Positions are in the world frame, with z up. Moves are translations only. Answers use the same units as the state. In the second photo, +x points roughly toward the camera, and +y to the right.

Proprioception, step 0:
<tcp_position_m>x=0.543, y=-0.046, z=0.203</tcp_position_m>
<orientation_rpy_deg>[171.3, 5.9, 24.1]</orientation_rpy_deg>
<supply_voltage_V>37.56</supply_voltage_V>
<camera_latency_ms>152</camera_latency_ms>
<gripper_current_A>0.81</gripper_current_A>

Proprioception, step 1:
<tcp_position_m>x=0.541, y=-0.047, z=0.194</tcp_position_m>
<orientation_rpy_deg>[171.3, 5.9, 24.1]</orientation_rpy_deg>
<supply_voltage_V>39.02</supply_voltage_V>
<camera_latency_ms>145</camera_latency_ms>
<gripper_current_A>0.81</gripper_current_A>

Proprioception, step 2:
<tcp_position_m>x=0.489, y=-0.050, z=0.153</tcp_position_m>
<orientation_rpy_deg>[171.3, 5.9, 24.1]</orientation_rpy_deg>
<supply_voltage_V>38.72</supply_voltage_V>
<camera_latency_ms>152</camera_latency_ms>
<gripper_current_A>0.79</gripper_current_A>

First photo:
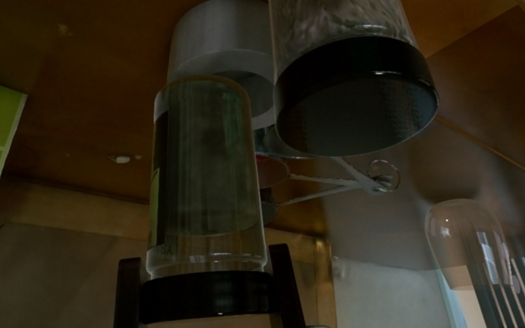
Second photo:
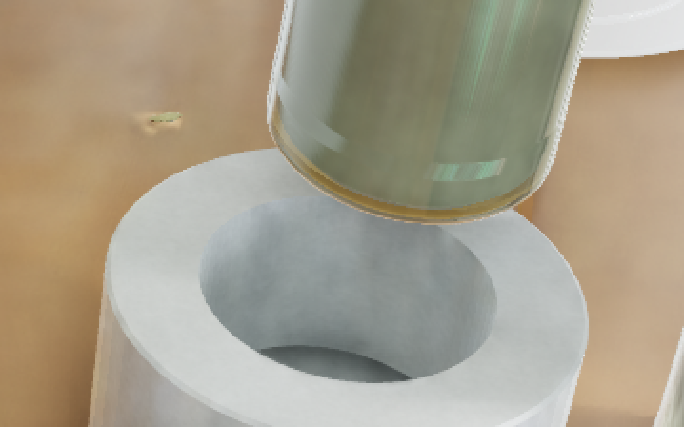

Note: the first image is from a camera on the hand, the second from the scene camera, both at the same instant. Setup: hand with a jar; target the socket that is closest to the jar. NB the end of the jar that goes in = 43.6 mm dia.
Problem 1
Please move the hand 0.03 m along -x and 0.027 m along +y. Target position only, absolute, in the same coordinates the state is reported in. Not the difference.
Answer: x=0.459, y=-0.023, z=0.153
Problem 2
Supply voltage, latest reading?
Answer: 38.72 V
